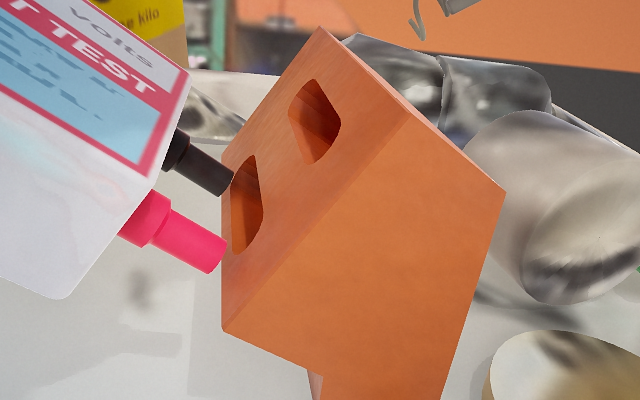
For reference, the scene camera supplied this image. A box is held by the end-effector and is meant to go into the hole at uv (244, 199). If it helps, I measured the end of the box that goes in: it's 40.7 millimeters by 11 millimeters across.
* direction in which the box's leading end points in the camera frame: [0.76, 0.51, 0.41]
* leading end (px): [220, 216]
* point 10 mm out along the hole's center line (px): [210, 178]
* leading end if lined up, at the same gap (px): [228, 189]
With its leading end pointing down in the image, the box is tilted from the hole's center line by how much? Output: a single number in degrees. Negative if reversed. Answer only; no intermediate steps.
1
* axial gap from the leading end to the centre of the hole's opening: 5 mm
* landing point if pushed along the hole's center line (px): [238, 226]
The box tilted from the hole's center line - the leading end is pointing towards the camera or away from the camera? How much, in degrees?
towards, 1°
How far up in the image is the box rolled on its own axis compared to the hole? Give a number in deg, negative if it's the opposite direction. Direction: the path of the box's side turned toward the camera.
-5
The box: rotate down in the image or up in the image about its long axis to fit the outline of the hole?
up
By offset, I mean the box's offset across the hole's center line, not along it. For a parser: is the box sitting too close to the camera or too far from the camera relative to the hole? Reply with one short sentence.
It is too close to the camera.
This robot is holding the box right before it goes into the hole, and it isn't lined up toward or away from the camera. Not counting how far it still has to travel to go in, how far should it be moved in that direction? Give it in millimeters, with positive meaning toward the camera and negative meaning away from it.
-7 mm
